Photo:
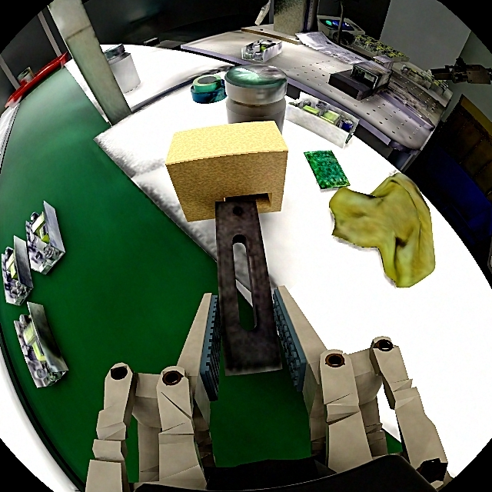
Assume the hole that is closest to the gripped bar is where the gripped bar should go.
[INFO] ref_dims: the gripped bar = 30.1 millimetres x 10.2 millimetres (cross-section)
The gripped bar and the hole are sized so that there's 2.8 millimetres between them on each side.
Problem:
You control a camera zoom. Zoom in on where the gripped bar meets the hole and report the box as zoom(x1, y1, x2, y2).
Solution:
zoom(170, 140, 350, 320)
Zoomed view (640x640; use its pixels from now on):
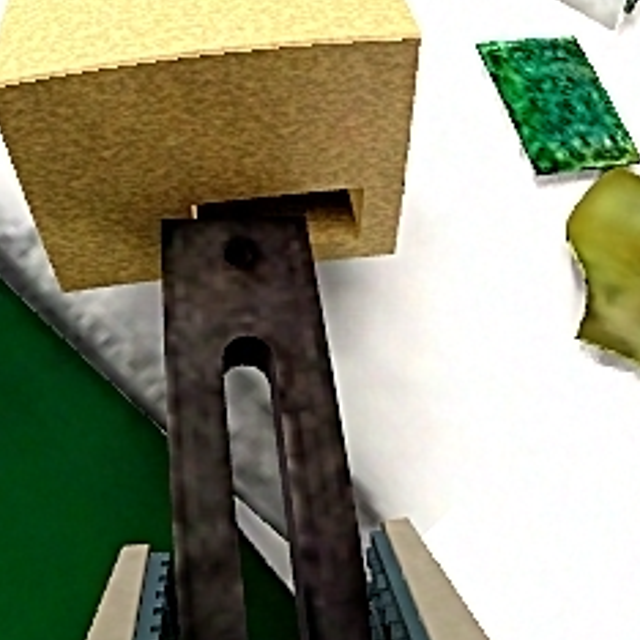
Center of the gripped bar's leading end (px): [232, 233]
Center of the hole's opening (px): [279, 222]
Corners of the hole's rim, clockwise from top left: [191, 205], [364, 187], [360, 238], [199, 256]
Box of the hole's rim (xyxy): [191, 187, 364, 256]
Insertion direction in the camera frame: [-0.11, -0.84, 0.53]
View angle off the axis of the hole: 47 degrees
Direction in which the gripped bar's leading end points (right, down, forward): [-0.10, -0.86, 0.50]
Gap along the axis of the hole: 1.6 mm
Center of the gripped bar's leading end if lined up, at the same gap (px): [280, 227]
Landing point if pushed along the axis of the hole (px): [231, 228]
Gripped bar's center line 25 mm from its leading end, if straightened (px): [243, 328]
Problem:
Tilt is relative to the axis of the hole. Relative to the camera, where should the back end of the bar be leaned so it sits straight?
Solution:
Toward the camera
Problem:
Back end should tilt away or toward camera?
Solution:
toward
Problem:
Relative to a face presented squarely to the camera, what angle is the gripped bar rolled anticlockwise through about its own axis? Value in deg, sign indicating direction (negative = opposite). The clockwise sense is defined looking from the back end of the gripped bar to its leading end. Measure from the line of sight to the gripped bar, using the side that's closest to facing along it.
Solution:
-6
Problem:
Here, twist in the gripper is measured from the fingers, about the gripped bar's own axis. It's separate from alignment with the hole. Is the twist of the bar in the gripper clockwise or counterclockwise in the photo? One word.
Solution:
clockwise
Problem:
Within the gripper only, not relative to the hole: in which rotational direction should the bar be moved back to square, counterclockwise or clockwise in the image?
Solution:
Counterclockwise
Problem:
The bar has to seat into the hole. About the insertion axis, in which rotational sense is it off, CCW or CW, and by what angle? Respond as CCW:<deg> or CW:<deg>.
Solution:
CW:7
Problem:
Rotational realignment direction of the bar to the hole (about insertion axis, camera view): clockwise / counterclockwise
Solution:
counterclockwise
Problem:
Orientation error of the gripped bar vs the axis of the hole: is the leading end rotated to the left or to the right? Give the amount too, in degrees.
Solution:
Right, 1 degree
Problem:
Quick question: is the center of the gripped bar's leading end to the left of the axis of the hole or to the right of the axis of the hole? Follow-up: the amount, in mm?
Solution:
Left, 10.2 mm
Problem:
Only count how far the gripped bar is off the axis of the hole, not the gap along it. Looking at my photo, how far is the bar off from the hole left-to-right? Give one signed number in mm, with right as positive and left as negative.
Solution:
-10.2 mm
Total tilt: 2 degrees
